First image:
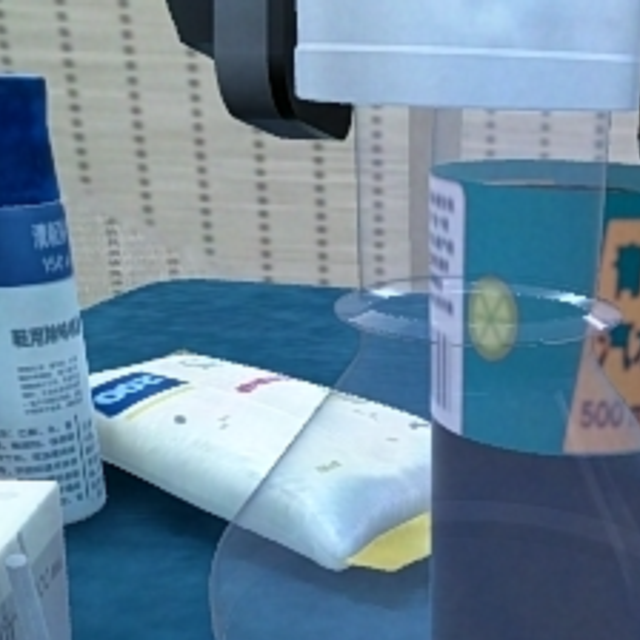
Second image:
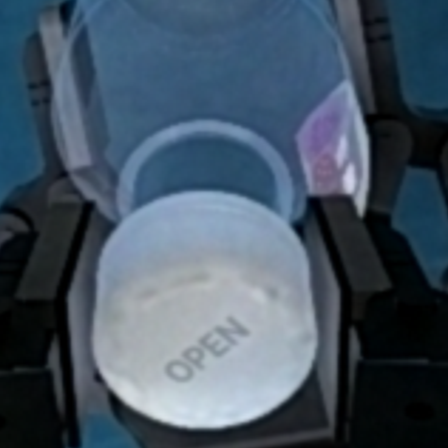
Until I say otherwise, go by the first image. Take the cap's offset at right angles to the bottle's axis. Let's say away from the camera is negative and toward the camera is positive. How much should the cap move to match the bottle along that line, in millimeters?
-2.2 mm

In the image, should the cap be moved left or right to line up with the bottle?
Right

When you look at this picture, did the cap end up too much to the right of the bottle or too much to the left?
left
